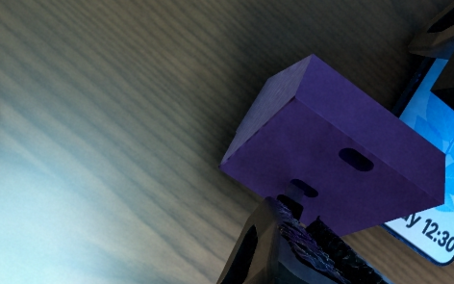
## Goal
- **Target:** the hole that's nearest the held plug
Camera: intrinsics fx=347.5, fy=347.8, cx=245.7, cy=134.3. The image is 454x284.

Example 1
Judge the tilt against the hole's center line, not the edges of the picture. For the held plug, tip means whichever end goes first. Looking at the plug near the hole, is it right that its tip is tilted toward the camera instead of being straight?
Yes
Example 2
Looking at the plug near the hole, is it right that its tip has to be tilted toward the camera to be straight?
No
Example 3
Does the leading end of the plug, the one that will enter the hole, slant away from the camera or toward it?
toward
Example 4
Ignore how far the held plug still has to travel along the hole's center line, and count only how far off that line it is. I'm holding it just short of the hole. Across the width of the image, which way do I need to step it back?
To the right.
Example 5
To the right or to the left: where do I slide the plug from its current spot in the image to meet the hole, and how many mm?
To the right, 3.1 mm
